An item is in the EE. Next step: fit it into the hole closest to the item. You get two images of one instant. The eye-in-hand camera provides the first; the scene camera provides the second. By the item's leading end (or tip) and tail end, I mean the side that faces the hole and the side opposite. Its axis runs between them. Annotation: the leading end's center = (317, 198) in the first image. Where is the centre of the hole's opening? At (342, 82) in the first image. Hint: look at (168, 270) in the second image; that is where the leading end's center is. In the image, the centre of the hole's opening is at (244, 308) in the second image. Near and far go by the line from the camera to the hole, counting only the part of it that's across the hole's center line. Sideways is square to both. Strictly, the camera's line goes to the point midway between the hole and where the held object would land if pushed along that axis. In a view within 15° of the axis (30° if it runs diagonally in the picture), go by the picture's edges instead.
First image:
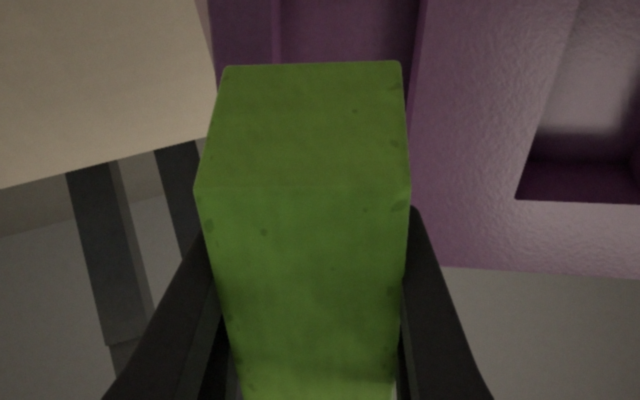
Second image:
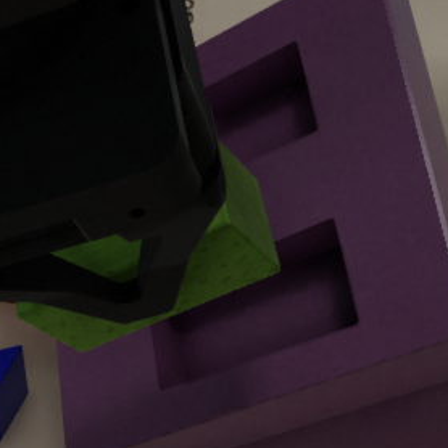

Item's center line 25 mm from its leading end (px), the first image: (310, 311)
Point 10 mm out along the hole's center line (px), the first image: (340, 107)
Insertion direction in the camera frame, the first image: [0.07, -0.68, 0.73]
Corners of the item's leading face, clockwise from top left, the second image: (68, 269), (260, 178), (282, 271), (80, 358)
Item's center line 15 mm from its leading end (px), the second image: (137, 247)
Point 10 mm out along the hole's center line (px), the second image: (227, 297)
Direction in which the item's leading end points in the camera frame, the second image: [0.50, 0.30, 0.81]
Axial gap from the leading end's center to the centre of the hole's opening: 41 mm
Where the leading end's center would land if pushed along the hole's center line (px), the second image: (245, 317)
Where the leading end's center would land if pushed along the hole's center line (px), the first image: (330, 81)
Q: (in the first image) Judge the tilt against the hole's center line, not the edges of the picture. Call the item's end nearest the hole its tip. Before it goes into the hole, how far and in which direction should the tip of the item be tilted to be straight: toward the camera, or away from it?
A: 3° away from the camera
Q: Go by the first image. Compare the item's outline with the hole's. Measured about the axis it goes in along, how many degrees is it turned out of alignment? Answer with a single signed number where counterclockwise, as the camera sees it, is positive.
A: +3 degrees
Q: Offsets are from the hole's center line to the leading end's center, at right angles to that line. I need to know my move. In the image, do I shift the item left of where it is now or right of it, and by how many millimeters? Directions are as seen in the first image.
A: Right of it, 3 mm
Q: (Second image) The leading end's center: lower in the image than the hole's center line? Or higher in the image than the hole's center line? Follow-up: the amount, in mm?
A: Lower, 2 mm
